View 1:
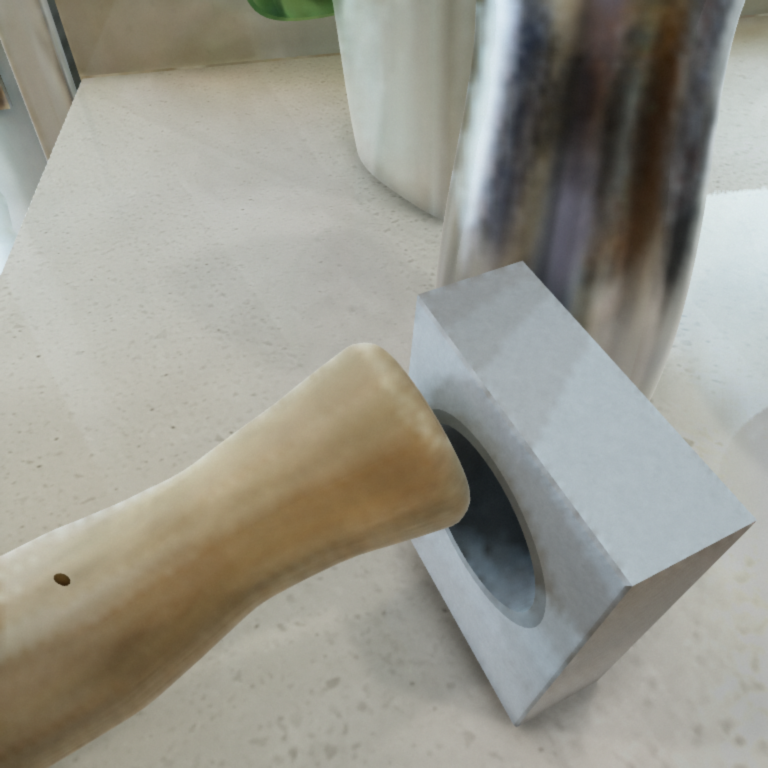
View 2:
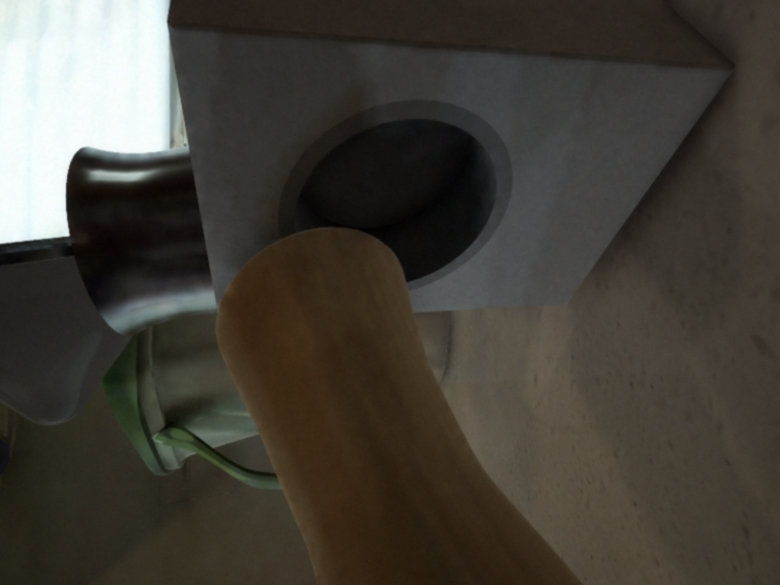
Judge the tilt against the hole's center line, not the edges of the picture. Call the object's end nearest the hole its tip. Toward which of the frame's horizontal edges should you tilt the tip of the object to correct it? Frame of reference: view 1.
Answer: Toward the bottom edge
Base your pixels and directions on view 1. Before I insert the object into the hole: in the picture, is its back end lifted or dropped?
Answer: Dropped
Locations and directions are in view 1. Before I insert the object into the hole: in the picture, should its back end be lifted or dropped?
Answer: Lifted
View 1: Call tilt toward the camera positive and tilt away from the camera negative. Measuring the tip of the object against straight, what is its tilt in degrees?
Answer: +11°
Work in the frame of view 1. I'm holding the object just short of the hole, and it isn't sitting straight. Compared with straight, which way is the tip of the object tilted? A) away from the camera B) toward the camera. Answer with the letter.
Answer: B
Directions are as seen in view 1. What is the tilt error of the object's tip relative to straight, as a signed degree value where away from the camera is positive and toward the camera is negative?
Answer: -11°
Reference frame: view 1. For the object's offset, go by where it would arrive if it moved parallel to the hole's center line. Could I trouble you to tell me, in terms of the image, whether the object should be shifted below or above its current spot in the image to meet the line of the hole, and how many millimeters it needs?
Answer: Below, 24.2 mm
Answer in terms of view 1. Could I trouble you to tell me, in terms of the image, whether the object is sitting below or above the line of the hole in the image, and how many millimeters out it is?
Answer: Above, 24.2 mm
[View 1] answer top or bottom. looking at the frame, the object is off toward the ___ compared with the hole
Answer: top
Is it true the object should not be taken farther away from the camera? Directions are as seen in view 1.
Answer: No
